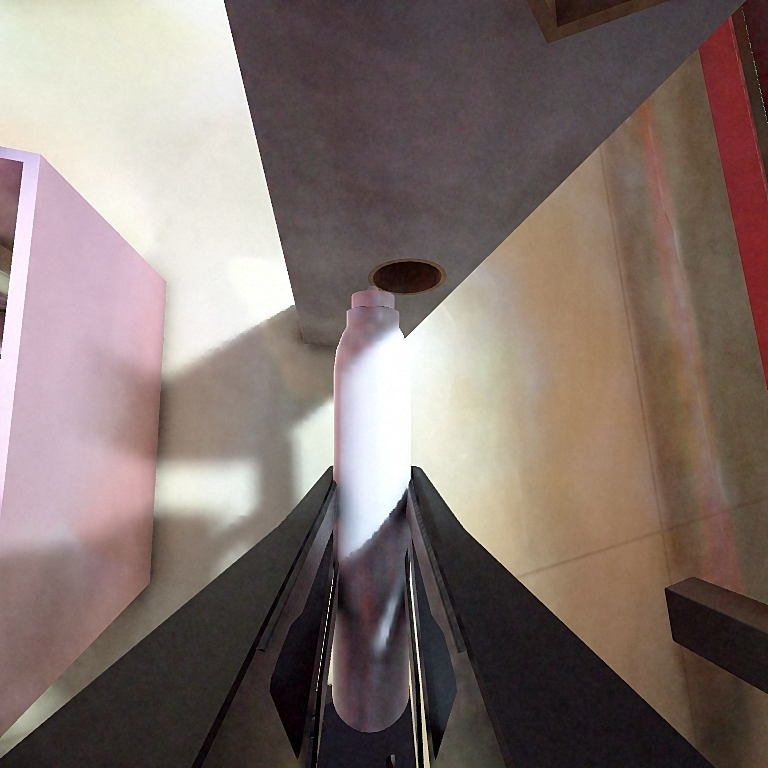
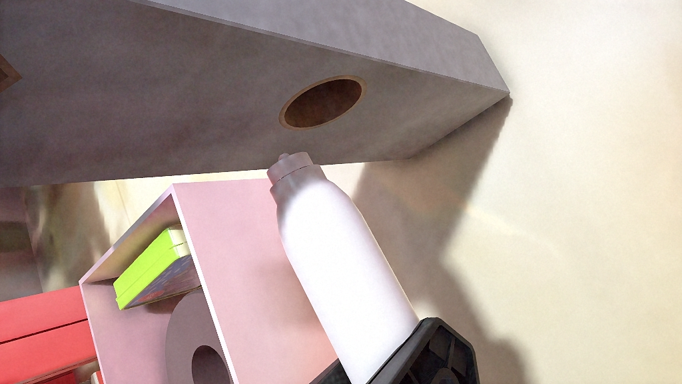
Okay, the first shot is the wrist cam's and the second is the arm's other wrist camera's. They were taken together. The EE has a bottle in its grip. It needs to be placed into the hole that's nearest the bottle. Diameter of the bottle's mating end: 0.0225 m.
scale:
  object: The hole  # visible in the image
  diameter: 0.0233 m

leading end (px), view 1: [373, 286]
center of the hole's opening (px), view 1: [406, 279]
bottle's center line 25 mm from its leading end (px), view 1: [372, 369]
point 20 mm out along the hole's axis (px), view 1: [407, 336]
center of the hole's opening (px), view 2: [323, 105]
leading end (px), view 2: [282, 154]
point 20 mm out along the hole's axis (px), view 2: [351, 168]
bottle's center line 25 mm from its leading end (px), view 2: [323, 233]
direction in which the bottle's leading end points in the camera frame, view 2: [-0.47, -0.87, 0.15]
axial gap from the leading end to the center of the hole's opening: 0.008 m
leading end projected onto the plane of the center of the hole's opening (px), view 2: [272, 129]
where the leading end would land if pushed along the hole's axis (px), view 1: [373, 261]
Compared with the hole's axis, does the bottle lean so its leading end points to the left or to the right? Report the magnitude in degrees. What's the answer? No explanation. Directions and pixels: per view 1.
1° right
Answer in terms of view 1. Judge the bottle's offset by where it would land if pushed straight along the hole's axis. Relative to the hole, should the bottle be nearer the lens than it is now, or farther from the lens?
Farther
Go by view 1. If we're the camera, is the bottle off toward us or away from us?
toward us
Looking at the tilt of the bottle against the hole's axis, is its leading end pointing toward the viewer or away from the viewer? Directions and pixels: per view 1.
toward
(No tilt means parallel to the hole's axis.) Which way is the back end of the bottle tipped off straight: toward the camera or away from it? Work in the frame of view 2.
The back end is tipped away from the camera.
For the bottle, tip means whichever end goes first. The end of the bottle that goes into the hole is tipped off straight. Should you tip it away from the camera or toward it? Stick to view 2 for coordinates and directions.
away
